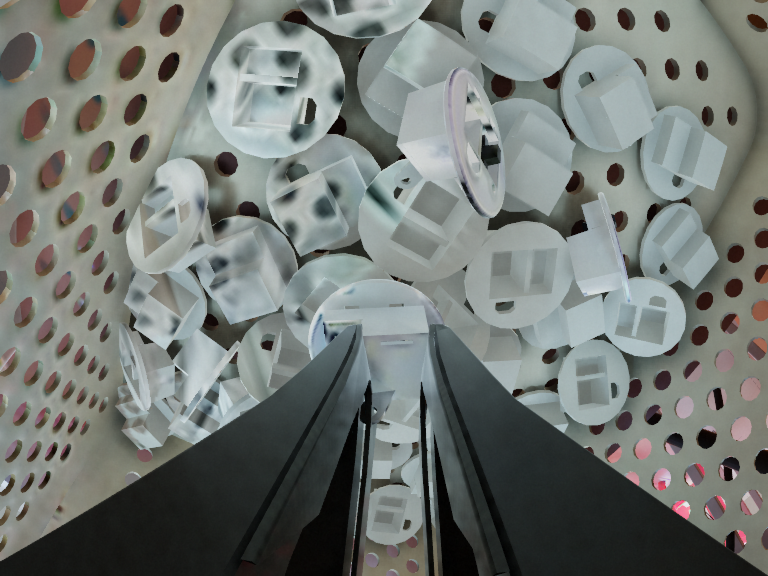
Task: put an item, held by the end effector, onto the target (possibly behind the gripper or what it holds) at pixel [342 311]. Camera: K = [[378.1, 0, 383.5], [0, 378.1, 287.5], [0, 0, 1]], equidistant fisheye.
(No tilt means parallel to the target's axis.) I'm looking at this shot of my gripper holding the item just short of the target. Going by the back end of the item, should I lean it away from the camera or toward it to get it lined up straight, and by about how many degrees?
Away from the camera, 8°

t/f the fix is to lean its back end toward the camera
false

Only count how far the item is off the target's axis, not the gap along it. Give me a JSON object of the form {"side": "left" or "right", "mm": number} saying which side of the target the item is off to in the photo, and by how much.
{"side": "right", "mm": 9.5}

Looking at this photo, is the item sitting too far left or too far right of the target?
It's sitting too far right.

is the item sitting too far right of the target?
yes
